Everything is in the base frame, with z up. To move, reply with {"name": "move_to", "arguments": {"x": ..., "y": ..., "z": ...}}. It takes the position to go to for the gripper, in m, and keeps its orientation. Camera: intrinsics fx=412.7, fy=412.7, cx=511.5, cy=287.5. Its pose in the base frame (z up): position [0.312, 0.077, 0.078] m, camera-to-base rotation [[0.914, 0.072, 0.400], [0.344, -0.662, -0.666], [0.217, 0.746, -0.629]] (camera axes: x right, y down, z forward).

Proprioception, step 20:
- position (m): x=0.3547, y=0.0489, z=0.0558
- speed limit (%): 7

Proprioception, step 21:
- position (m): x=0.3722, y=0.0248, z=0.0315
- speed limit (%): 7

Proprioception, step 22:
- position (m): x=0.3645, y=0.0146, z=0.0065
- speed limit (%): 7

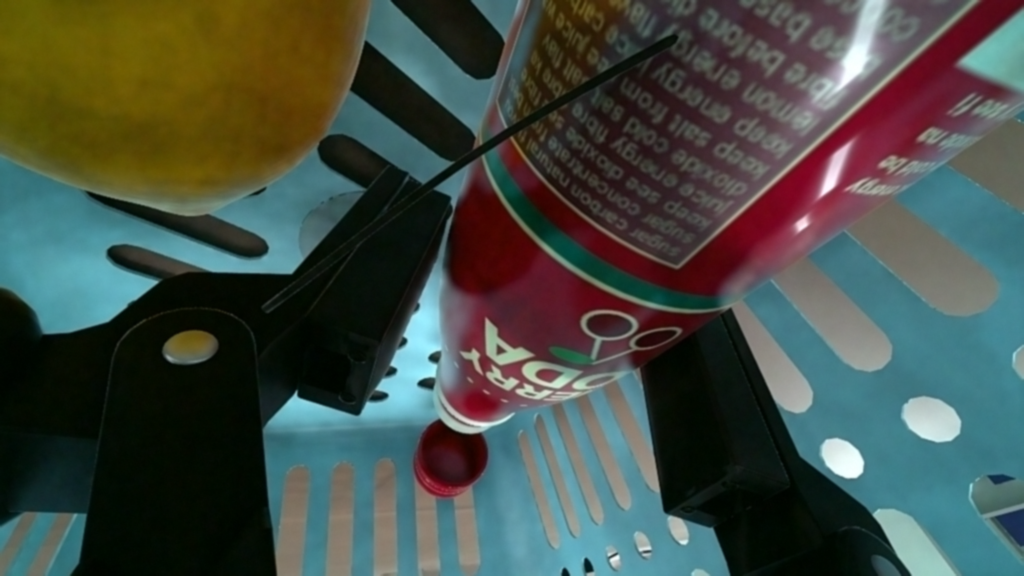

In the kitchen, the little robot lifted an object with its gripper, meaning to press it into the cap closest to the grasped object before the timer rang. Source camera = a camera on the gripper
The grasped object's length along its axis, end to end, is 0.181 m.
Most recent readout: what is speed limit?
7%

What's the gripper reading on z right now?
0.0065

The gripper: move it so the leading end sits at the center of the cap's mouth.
{"name": "move_to", "arguments": {"x": 0.3674, "y": -0.0240, "z": 0.0126}}
